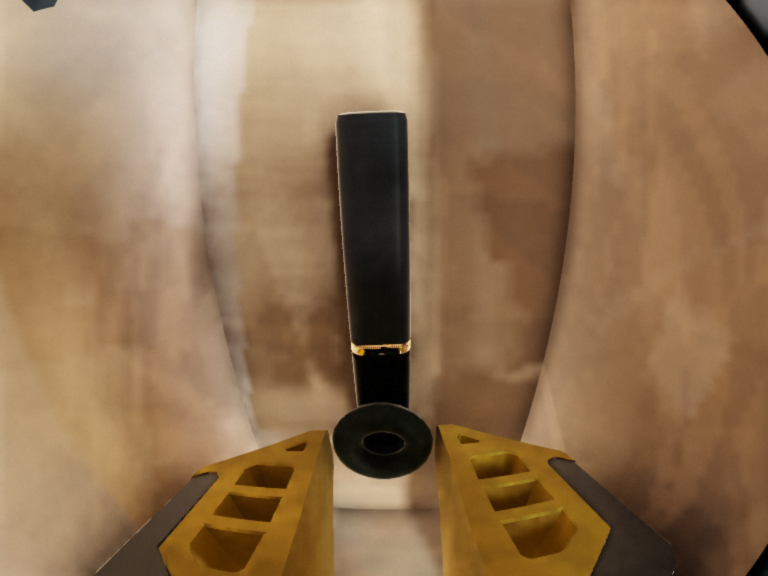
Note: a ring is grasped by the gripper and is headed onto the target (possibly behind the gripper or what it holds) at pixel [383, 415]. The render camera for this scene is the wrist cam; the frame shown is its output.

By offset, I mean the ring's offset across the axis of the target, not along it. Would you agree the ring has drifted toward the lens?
No

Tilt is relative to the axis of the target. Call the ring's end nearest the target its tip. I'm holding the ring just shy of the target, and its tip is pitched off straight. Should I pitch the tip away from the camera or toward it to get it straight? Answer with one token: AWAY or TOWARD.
TOWARD
